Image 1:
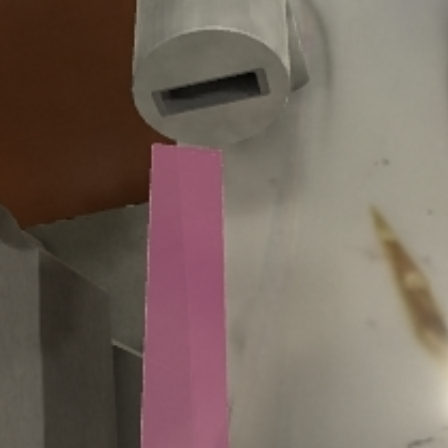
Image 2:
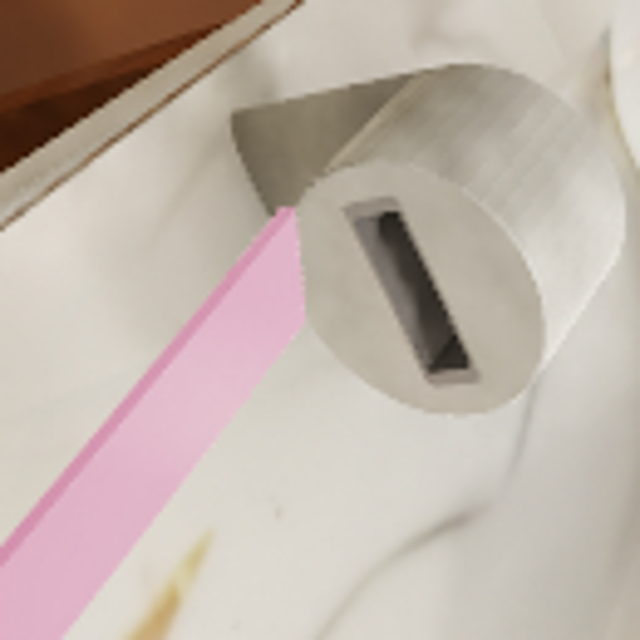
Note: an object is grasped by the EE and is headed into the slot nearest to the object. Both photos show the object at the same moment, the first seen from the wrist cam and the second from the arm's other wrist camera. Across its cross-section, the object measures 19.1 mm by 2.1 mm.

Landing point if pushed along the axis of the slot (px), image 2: (311, 246)
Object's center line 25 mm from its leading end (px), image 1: (186, 220)
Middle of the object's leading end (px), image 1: (187, 148)
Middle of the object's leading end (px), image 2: (295, 263)
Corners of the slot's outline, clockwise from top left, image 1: (159, 92), (255, 71), (261, 94), (168, 113)
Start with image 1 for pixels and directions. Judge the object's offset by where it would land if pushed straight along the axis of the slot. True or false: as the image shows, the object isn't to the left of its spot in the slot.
False
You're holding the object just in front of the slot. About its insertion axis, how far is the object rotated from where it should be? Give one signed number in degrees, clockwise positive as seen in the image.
+25.9°
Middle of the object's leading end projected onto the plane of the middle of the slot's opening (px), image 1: (187, 133)
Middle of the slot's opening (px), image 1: (210, 93)
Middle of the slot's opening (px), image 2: (413, 293)
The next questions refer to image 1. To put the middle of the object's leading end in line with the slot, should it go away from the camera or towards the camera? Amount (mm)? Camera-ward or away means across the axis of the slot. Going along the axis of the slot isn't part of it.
15.0 mm towards
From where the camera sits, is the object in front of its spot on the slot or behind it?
behind
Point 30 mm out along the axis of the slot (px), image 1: (210, 186)
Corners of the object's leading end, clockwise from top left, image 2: (283, 203), (297, 206), (306, 321), (293, 318)
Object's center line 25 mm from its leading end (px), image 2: (223, 355)
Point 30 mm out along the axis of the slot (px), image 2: (322, 404)
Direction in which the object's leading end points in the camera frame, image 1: [0.03, -0.86, 0.50]
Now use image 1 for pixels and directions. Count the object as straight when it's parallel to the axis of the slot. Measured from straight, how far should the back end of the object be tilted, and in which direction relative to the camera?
3.5°, away from the camera
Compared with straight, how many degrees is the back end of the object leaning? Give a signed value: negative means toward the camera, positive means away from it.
-3.5°
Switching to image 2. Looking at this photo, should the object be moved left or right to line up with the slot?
It should be moved right.
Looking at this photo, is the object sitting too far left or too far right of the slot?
It's sitting too far left.
